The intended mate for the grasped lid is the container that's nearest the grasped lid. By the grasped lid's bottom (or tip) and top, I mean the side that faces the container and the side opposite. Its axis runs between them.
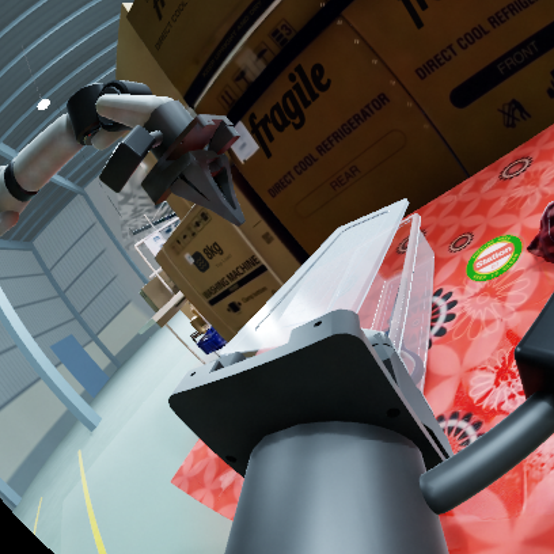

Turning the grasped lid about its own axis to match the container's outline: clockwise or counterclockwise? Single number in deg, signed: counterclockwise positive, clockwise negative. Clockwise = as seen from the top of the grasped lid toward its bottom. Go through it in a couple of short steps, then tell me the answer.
Across its bottom, its midline runs from (297, 277) to (390, 243)
Matched to the container, that would run from (298, 277) to (390, 243)
So it's rolled about 1° counterclockwise
Final answer: -1
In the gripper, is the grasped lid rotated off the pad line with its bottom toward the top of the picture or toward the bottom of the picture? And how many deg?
Hard to tell from this view: probably between 57° down and 107° down. A closer look or another angle would help.
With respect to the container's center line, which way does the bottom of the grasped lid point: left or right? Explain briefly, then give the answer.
Bottom at (340, 262)
10 mm back along its center line: (335, 254)
If it were straight, that would be at (334, 255)
The difference has a component of 1.8 px right
At about 0.97 px/mm, that's 1.8 / 0.97 = 1.9 mm
Its top leans asin(1.9 / 10) = 11° that way, so its bottom points left
Final answer: Left
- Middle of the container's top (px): (364, 290)
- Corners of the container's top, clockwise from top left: (355, 248), (418, 211), (384, 386), (276, 406)
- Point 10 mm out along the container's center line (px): (358, 283)
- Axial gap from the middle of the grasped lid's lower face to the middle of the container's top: 40.8 mm
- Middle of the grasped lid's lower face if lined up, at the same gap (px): (340, 262)
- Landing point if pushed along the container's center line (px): (364, 290)
